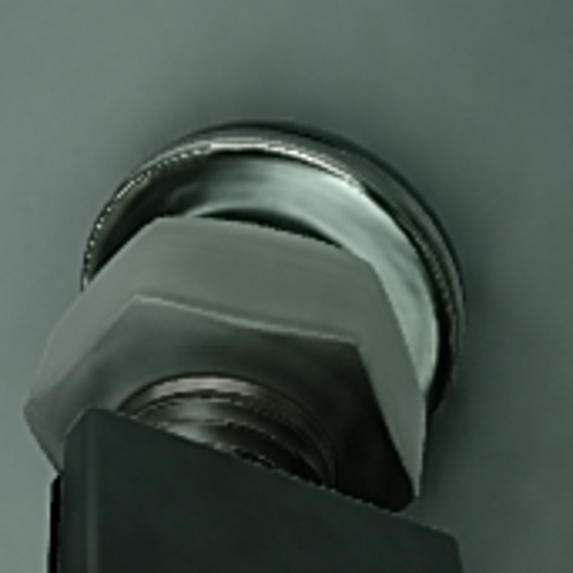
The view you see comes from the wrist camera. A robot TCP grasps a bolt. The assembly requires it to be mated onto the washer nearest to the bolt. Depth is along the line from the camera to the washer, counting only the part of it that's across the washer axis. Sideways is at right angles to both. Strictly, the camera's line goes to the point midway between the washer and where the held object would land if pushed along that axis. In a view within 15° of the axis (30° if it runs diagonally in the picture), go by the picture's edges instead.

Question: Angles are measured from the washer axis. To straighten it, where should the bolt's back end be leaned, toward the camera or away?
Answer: It should be leaned toward the camera.
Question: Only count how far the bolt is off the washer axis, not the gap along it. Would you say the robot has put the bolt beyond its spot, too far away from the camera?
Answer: No
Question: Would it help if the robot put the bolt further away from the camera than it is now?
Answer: Yes
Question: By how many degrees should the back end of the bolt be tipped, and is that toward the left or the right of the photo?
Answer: 11°, toward the left.
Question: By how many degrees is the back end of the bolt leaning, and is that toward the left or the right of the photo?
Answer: 11°, toward the right.
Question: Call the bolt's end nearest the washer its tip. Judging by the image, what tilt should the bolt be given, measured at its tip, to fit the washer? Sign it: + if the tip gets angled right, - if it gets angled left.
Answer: 11°
